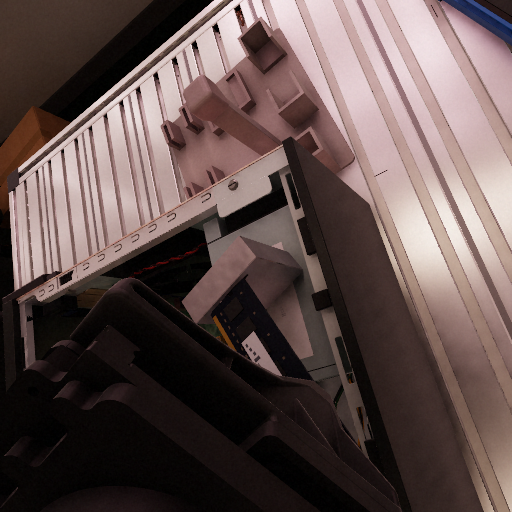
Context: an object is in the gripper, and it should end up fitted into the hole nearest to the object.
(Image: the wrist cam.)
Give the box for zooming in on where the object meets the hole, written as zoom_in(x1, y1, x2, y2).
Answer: zoom_in(180, 250, 320, 390)
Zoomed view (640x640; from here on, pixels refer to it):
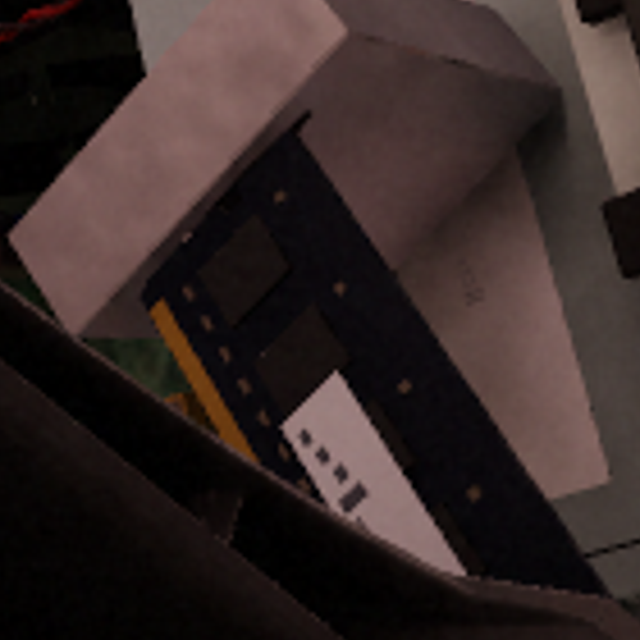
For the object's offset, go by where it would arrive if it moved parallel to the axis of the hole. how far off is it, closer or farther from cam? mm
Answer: closer, 2 mm
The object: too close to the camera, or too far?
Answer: Too close
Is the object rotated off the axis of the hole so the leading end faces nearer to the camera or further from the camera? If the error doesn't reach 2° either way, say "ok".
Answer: Further
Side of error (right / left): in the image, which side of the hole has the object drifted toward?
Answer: Left
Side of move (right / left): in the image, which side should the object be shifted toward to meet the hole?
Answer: Right
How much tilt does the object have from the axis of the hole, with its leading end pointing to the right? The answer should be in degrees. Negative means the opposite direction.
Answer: 3
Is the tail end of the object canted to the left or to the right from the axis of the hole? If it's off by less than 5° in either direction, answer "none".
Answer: none
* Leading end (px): [214, 212]
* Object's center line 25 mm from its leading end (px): [313, 370]
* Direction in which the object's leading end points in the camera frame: [-0.50, -0.68, 0.53]
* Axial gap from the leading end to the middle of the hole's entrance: 0.1 cm
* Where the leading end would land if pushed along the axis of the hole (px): [208, 204]
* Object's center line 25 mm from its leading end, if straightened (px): [324, 368]
